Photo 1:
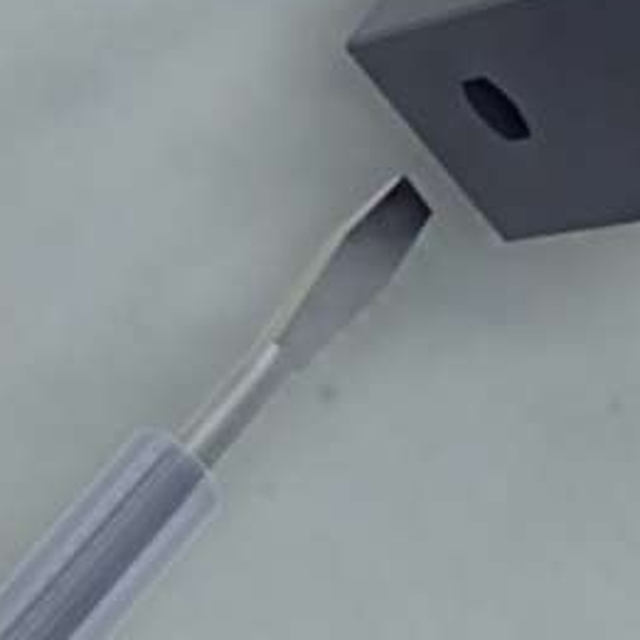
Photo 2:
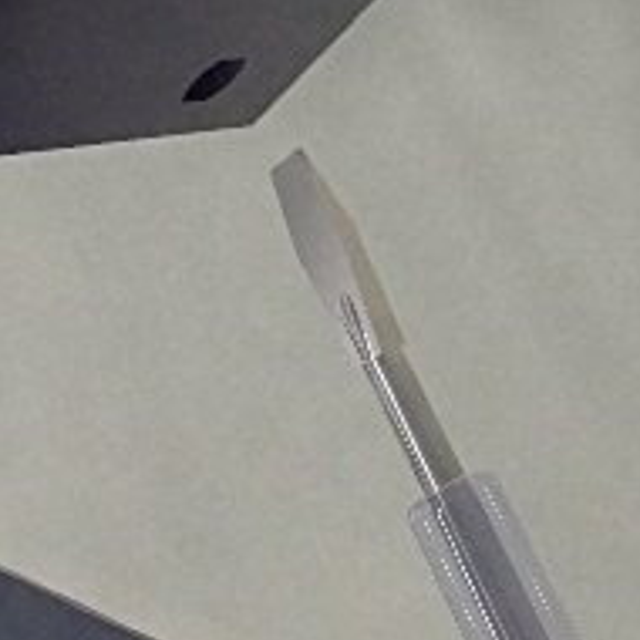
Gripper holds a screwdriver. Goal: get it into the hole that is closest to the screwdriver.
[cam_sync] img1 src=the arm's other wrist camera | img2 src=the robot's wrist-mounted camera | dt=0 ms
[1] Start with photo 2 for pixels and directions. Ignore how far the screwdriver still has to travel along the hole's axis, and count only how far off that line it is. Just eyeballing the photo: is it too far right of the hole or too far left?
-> It's too far right.
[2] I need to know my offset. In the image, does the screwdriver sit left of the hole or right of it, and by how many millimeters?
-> Right of it, 1.9 mm
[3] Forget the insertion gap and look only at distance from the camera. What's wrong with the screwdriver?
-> Too far from the camera.
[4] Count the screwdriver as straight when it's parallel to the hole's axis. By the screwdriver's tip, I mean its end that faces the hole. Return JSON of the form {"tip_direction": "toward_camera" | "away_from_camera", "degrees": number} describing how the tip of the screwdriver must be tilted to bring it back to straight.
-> {"tip_direction": "away_from_camera", "degrees": 5}
